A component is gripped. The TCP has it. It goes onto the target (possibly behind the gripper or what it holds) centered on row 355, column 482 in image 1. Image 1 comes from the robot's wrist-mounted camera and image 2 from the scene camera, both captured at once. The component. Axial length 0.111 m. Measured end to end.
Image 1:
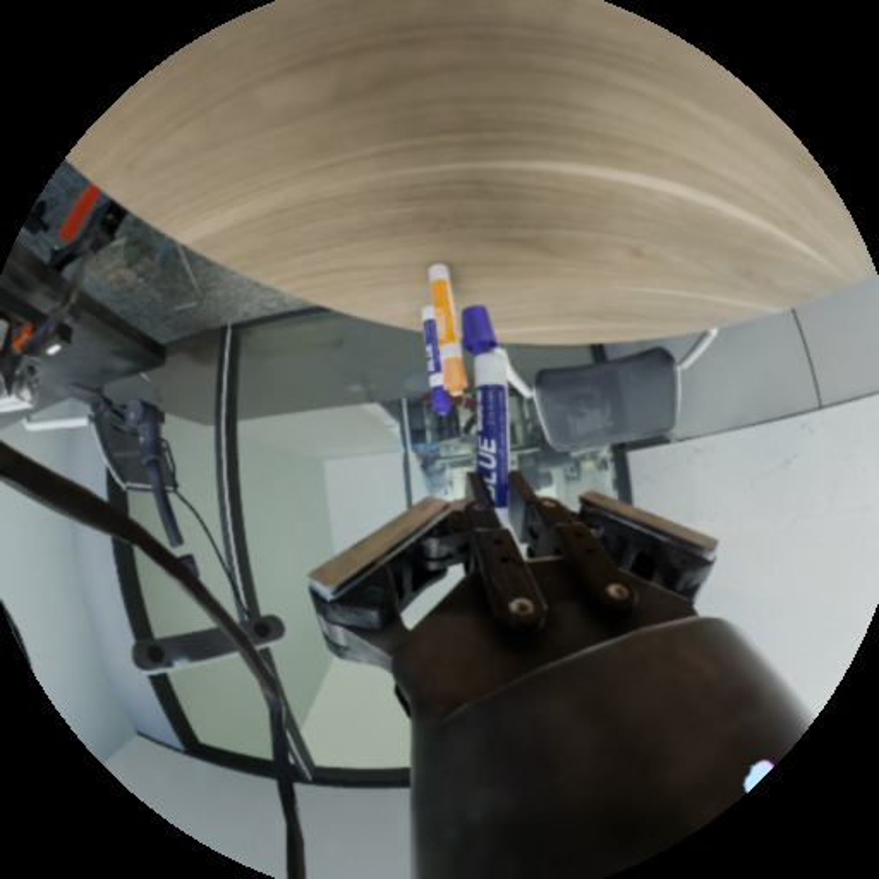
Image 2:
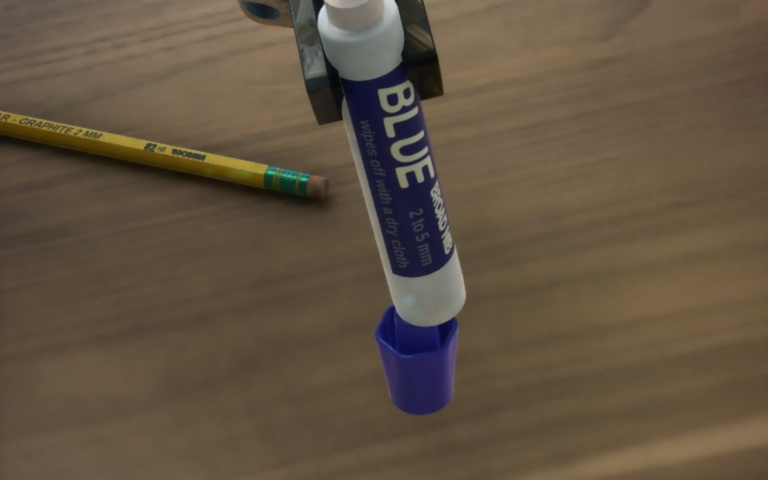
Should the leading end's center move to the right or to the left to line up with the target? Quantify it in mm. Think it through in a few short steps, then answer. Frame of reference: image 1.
Leading end at [490, 358], target at [482, 355]
Gap along the axis ≈ 2.2 mm
Pushed straight on, it lands at [489, 354]
Its miss has a component of 7.3 px to the right
Scale that way ≈ 1.8 px/mm
Offset = 7.3 / 1.8 = 4.1 mm
Answer: Left, 4.1 mm
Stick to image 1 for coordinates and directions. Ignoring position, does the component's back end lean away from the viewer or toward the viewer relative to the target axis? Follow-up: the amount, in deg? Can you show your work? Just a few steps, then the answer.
If it were straight, the component would be seen about 70° from end-on
It's seen about 68° from end-on
Its back end leans 70 - 68 = 2° toward the viewer, so its leading end points away from the viewer
Answer: Toward, 2°
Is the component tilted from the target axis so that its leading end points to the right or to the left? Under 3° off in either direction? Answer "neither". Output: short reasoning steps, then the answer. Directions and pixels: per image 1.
Leading end at [490, 358]
50 mm back along its center line: [492, 448]
If it were straight, that would be at [504, 448]
The difference has a component of 11.6 px to the left
At about 1.91 px/mm, that's 11.6 / 1.91 = 6.1 mm
Its back end leans asin(6.1 / 50) = 7° that way, so its leading end points to the right
Answer: Right
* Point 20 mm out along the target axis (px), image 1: [487, 390]
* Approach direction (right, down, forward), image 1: [-0.12, -0.98, 0.12]
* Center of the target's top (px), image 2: [415, 311]
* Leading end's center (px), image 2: [430, 299]
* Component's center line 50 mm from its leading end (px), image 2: [392, 150]
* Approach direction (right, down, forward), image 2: [0.06, 0.70, 0.71]
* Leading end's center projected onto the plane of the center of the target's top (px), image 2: [430, 306]
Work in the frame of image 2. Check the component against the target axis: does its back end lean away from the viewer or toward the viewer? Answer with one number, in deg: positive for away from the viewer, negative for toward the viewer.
-1
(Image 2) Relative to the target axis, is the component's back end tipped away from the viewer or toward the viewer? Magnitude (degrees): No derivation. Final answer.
Toward, 1°
